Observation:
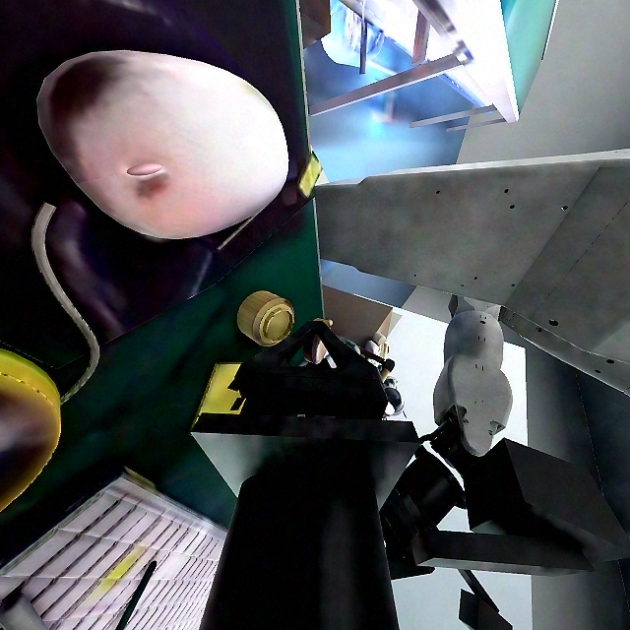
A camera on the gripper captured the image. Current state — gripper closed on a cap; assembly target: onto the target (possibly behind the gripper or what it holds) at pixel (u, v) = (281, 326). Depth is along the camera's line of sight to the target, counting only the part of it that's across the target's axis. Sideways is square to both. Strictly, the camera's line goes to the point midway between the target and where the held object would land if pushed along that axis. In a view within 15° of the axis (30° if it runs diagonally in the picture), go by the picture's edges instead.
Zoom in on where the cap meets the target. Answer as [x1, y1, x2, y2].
[250, 290, 350, 390]
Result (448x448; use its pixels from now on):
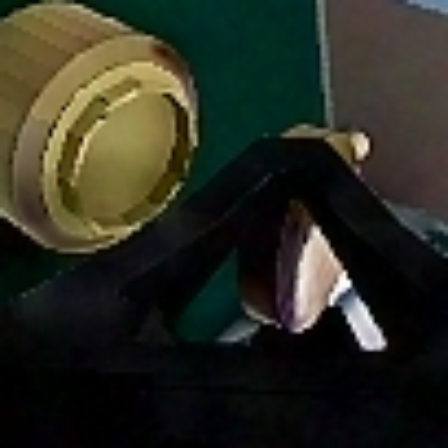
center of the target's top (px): [138, 161]
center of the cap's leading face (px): [285, 221]
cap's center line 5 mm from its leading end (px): [307, 227]
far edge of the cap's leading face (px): [315, 242]
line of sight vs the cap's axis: 67°
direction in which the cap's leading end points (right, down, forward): [-0.89, -0.18, 0.42]
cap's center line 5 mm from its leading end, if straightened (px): [304, 232]
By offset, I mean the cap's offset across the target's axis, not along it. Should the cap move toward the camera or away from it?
toward
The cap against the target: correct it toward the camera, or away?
toward the camera
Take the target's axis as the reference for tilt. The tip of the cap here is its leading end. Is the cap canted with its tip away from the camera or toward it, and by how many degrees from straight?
Tip toward the camera, 6°
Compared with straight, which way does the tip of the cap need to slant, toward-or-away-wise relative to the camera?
Away from the camera
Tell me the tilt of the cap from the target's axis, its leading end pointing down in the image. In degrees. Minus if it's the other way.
12
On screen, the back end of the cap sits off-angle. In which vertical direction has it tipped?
Up
